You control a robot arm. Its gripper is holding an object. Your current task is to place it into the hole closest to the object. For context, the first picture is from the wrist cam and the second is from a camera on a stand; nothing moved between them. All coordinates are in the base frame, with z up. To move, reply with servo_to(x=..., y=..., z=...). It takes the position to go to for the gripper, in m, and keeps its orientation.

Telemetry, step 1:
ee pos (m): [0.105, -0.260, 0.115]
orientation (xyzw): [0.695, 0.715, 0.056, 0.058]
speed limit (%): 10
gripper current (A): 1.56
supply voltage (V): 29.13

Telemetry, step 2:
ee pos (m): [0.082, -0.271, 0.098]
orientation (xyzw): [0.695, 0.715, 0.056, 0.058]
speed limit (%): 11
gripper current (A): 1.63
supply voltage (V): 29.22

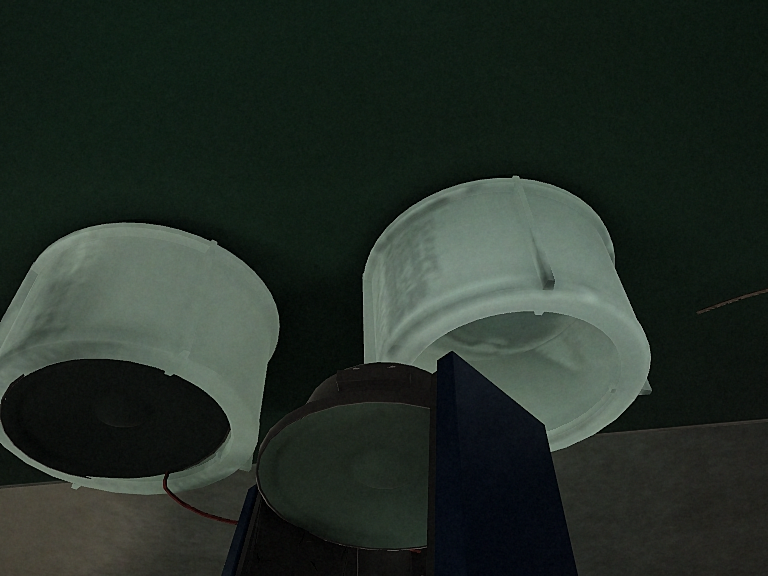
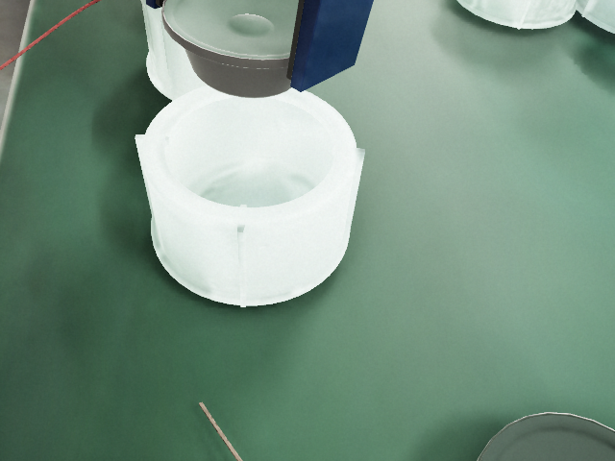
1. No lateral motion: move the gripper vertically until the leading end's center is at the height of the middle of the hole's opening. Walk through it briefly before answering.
Now at [0.082, -0.271, 0.098]
Move by [0.000, 0.000, -0.004]
x: 0.082 + 0.000 = 0.082
y: -0.271 + 0.000 = -0.271
z: 0.098 - 0.004 = 0.094
Answer: servo_to(x=0.082, y=-0.271, z=0.094)
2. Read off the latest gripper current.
1.63 A
